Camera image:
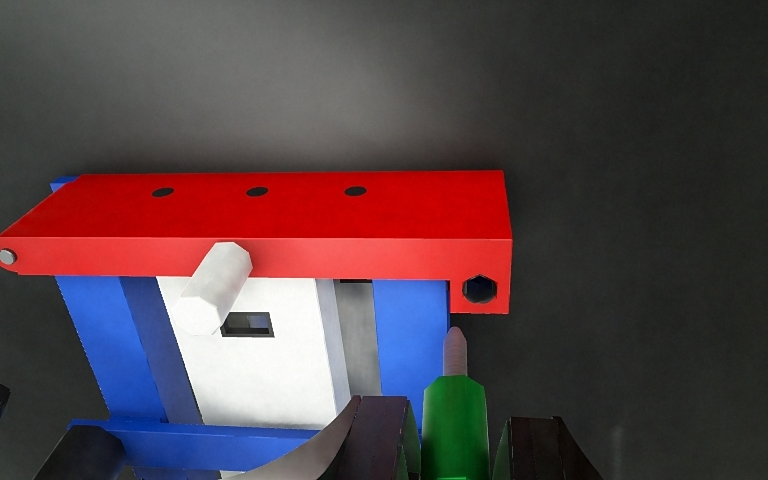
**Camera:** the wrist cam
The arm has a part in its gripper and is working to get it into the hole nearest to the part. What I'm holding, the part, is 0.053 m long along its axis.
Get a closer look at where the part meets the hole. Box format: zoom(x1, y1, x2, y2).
zoom(370, 230, 560, 420)
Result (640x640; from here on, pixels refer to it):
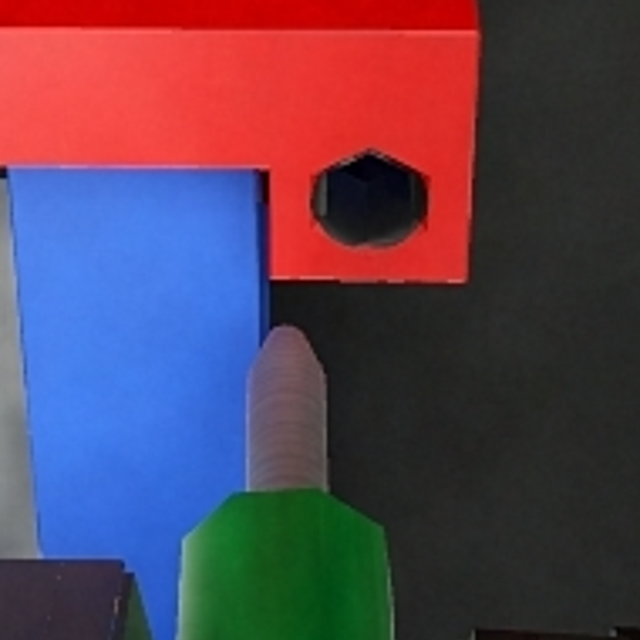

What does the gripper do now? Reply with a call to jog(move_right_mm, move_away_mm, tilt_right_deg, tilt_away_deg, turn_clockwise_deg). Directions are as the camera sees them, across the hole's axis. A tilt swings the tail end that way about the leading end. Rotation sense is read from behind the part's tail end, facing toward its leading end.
jog(6.7, -9.0, -1, 0, 0)

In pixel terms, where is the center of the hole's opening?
(369, 203)

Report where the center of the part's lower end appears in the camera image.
(286, 337)

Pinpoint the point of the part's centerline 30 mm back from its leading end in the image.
(287, 620)

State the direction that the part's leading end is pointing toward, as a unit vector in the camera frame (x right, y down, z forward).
[0.10, -0.51, 0.85]

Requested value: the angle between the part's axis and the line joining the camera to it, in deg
39.3 degrees

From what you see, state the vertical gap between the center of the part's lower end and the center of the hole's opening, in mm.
6 mm

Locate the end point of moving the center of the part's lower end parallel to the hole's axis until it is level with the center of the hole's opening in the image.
(286, 292)

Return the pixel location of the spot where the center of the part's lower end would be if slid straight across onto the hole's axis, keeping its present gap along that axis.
(371, 247)
